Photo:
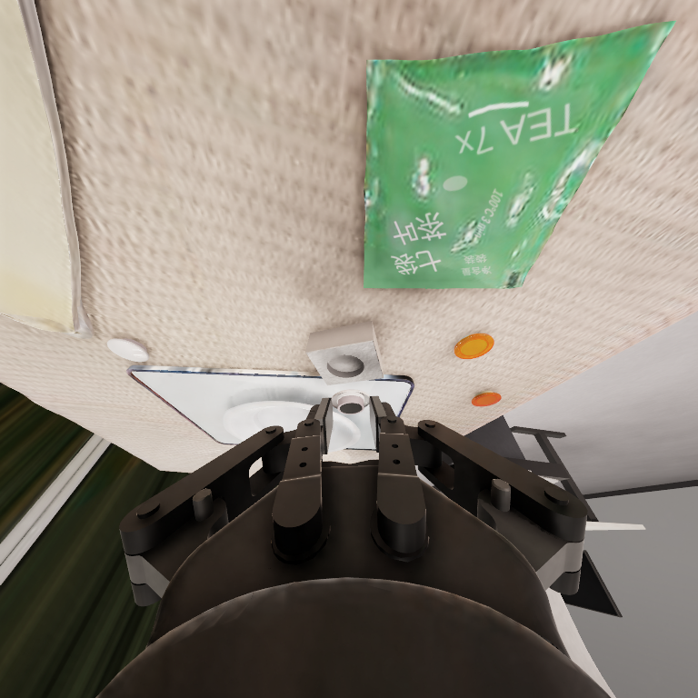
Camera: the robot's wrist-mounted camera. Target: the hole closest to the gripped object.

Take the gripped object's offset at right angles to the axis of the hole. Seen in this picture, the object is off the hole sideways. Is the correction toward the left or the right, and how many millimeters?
Toward the left, 4.6 mm

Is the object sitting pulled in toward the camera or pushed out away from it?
Pushed out away from the camera, 5.3 mm.

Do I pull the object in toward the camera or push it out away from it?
Pull it in toward the camera, 5.3 mm.

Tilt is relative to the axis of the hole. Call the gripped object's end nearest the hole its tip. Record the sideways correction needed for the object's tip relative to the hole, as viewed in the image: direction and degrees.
Right, 4°
